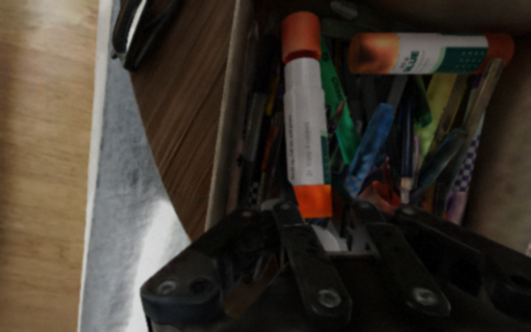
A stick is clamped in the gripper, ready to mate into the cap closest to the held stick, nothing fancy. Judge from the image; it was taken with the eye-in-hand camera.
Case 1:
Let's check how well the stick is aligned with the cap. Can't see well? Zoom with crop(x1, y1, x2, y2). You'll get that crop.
crop(200, 20, 380, 200)
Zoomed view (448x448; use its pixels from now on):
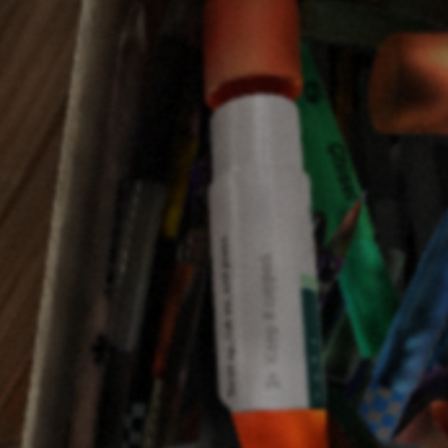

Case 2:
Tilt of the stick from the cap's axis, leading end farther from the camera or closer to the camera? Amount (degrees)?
farther, 6°

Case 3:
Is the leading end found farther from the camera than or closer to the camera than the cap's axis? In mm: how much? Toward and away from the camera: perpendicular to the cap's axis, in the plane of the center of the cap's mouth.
closer, 3 mm

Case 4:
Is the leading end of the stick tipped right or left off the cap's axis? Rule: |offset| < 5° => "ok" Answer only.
ok

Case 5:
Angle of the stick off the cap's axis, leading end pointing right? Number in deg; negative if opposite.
-1
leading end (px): (254, 118)
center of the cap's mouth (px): (253, 96)
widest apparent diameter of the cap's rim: 89 px
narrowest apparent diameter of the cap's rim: 39 px
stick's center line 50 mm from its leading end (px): (265, 298)
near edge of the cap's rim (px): (252, 75)
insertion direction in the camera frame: [-0.04, -1.00, 0.04]
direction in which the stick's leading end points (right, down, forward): [-0.04, -0.99, 0.14]
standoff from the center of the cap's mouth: 8 mm
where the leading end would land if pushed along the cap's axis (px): (252, 91)
